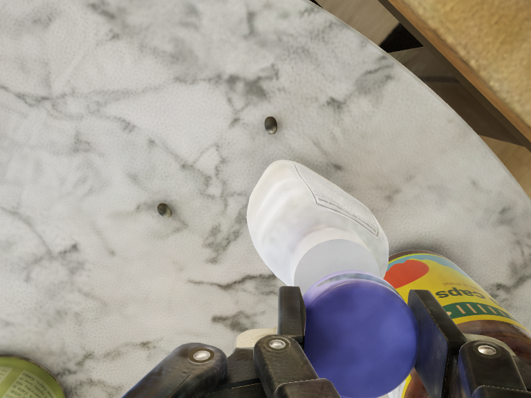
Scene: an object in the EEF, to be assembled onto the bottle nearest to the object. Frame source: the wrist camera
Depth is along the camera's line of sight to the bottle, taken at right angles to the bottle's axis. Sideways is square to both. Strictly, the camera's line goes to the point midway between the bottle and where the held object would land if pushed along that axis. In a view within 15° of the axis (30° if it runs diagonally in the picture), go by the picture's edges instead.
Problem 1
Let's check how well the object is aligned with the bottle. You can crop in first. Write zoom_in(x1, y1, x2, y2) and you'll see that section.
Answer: zoom_in(220, 128, 490, 398)
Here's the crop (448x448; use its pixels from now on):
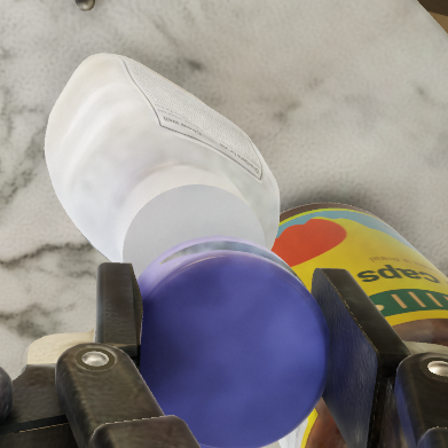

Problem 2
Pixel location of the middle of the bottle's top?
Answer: (194, 253)

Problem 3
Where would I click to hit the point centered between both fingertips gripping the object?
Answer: (217, 306)

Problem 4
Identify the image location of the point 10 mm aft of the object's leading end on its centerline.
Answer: (226, 348)

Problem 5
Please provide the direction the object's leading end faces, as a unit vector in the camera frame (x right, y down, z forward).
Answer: [0.01, -0.12, 0.99]

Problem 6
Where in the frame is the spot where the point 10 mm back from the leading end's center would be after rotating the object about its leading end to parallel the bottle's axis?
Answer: (228, 354)

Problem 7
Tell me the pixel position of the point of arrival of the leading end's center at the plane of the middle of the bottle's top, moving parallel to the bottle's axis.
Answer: (192, 266)

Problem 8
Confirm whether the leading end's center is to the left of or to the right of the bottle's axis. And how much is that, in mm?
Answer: left, 1.6 mm

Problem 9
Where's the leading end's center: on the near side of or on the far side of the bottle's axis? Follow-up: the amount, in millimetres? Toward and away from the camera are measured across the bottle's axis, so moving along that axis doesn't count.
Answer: far side, 2.8 mm

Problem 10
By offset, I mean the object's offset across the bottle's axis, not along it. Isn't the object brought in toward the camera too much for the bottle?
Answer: No

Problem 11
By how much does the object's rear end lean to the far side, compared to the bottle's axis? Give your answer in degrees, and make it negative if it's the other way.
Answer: -7.1

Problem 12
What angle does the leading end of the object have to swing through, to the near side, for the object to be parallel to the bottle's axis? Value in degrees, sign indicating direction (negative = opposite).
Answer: 7.1
